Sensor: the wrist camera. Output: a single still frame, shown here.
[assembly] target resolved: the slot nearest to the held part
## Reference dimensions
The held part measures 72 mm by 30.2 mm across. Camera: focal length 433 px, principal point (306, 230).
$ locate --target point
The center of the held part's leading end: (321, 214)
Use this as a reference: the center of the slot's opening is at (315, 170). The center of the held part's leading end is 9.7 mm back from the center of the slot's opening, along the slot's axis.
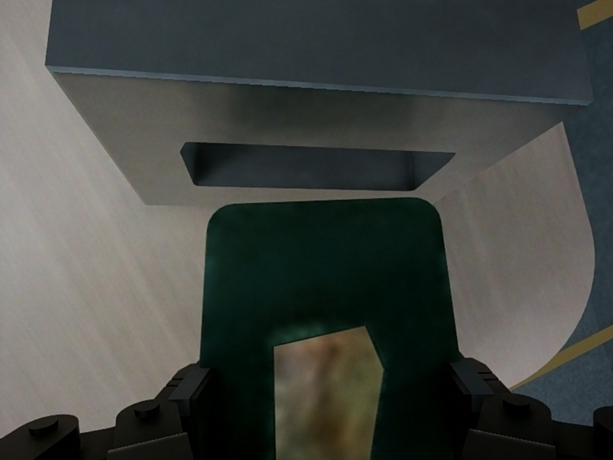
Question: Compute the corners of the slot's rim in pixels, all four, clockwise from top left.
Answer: (177, 141), (462, 152), (412, 191), (190, 186)
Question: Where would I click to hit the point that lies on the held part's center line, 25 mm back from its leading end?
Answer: (324, 288)
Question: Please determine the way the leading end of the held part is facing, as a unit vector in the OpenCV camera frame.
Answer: [-0.02, -0.94, 0.35]
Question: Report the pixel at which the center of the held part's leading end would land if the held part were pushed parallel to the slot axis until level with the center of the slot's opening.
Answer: (320, 186)
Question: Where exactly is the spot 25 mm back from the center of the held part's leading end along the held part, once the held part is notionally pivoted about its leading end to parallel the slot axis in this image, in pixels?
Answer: (324, 290)
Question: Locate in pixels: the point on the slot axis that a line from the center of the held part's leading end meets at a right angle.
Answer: (316, 201)
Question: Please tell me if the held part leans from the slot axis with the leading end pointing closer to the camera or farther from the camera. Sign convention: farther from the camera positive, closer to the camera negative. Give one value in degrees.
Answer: 7.9
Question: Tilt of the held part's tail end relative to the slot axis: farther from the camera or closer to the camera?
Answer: Closer
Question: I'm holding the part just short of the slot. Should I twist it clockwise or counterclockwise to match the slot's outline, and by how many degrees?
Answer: Clockwise, 12.7 degrees.
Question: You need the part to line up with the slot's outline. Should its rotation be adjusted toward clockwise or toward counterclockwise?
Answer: It should be adjusted toward clockwise.
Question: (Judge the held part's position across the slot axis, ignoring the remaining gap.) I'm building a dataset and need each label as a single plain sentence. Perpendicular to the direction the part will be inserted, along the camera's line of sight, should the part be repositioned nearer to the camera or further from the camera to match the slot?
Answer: It should be repositioned nearer to the camera.
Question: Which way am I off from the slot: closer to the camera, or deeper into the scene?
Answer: Deeper into the scene.
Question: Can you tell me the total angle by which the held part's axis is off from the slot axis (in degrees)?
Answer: 7.9
